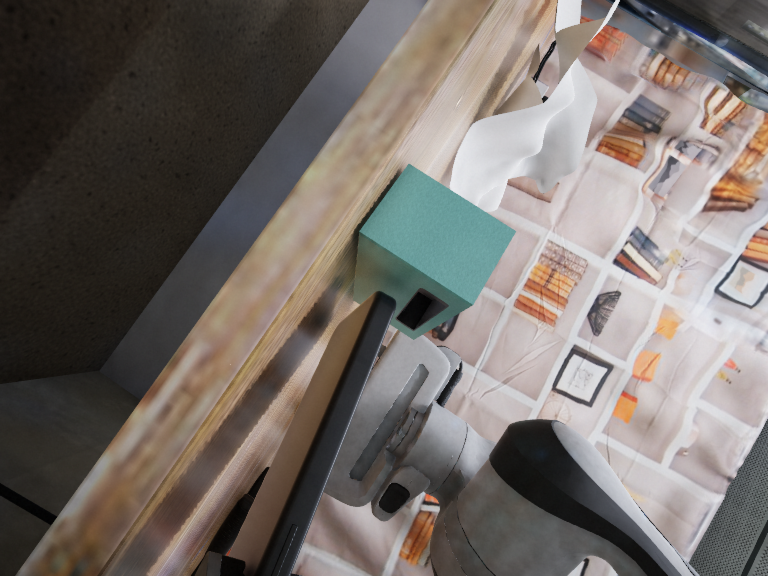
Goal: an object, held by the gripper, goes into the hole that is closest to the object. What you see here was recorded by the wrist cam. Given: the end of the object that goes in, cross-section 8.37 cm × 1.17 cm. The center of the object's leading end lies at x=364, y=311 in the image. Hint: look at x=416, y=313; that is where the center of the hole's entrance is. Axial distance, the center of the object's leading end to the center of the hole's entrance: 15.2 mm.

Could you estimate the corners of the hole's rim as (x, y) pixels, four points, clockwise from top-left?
x=420, y=289, x=446, y=306, x=413, y=330, x=396, y=318

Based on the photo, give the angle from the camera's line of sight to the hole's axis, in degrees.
76 degrees

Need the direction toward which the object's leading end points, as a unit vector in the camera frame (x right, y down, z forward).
[0.35, -0.82, 0.46]

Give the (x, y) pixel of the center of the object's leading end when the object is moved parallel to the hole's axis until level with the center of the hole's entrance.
x=378, y=290

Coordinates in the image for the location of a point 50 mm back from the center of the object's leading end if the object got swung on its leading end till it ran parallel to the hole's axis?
x=315, y=384

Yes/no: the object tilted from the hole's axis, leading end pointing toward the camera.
No

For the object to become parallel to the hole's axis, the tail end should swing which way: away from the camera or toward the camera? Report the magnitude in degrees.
Away, 12 degrees

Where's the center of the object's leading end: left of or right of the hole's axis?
Left

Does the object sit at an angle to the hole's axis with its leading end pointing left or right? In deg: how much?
Left, 10 degrees

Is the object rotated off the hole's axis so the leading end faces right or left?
Left

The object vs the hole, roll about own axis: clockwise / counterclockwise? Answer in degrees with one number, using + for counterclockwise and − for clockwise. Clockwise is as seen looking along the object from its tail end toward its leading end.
-12

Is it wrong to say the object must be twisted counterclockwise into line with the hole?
No
